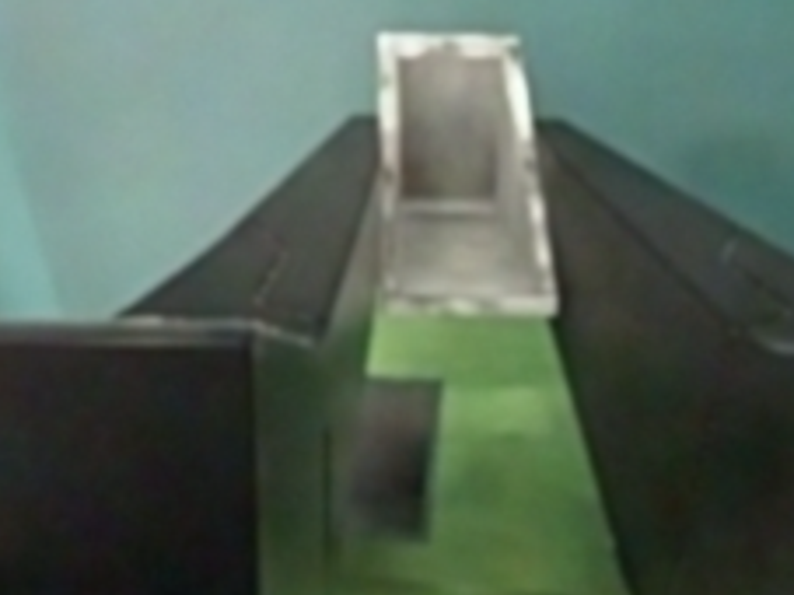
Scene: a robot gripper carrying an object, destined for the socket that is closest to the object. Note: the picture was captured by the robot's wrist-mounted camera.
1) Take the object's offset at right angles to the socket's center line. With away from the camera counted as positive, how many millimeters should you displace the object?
-5.3 mm
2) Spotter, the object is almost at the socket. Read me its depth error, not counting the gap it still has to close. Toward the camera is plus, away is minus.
-5.3 mm
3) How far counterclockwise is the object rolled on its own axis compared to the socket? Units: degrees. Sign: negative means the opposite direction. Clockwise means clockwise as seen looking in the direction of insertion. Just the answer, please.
8
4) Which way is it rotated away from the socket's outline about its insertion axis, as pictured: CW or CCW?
CCW
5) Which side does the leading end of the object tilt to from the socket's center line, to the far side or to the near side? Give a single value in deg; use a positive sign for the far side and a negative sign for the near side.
1
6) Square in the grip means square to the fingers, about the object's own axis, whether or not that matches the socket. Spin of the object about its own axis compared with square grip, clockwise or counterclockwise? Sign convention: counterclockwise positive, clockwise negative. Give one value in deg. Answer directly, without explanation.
0
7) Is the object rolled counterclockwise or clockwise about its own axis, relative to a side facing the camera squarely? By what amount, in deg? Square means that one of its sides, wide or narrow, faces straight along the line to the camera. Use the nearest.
7° counterclockwise
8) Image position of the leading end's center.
x=453, y=266
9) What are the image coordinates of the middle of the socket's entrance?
x=350, y=441
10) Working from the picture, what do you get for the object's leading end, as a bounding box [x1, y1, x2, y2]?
[376, 226, 556, 320]
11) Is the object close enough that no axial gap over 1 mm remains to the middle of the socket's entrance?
no
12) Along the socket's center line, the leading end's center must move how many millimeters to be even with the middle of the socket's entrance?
20.3 mm
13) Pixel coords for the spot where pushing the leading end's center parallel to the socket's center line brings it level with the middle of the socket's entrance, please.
x=450, y=422
